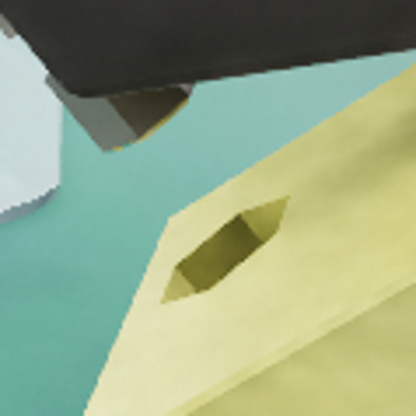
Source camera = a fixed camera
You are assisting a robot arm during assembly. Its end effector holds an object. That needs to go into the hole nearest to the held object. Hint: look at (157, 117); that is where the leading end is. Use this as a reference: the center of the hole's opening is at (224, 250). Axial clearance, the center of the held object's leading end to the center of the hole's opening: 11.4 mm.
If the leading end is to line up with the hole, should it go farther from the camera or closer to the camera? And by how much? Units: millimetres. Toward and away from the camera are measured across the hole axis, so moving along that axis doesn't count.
1.4 mm closer

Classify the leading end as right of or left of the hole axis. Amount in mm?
2.4 mm right

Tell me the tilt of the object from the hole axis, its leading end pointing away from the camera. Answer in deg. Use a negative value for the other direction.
0

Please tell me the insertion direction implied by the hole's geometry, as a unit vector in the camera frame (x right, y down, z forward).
[0.60, 0.76, 0.24]

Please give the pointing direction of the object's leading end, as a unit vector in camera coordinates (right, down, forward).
[0.61, 0.75, 0.25]

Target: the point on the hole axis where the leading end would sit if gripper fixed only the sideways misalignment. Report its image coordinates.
(135, 139)

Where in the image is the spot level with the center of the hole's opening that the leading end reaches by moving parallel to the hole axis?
(245, 227)

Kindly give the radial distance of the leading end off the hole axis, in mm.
2.8
